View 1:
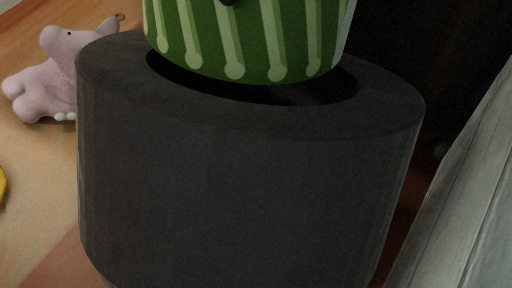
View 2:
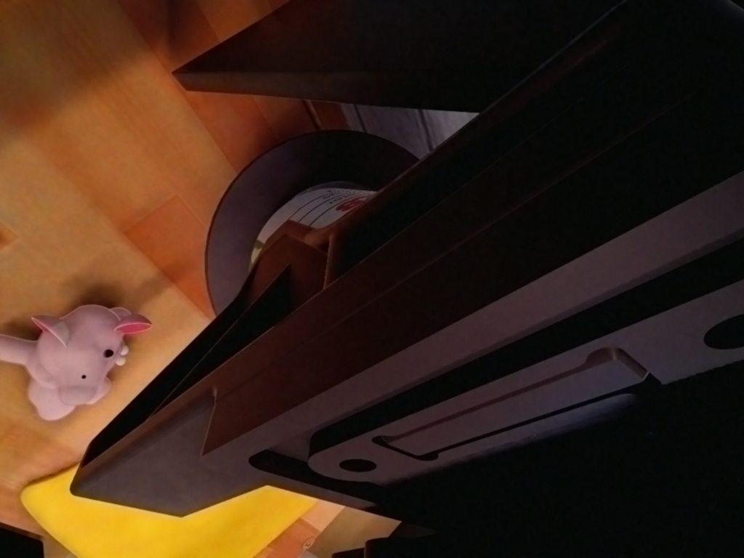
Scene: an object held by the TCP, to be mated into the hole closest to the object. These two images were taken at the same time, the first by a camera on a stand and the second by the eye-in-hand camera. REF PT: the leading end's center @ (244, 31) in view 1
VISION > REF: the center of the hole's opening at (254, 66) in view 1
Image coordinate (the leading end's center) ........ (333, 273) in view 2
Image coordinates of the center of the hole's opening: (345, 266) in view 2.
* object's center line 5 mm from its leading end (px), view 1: (246, 17)
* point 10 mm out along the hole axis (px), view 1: (258, 36)
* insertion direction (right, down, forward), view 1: [-0.14, 0.90, 0.42]
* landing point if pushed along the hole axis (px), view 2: (329, 270)
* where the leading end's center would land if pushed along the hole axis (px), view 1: (241, 60)
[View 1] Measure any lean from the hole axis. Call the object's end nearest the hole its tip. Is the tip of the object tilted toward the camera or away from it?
away
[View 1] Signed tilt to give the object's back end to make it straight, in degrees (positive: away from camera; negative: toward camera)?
+14°
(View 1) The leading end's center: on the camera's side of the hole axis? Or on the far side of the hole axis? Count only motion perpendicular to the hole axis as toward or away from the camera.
far side
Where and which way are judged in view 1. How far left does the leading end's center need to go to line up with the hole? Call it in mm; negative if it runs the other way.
-5
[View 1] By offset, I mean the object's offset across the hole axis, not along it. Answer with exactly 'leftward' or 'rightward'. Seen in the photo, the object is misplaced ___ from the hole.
leftward
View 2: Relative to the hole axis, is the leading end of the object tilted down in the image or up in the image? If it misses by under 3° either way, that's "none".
up
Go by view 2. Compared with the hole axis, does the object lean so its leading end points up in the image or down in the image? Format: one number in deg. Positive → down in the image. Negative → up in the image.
-7
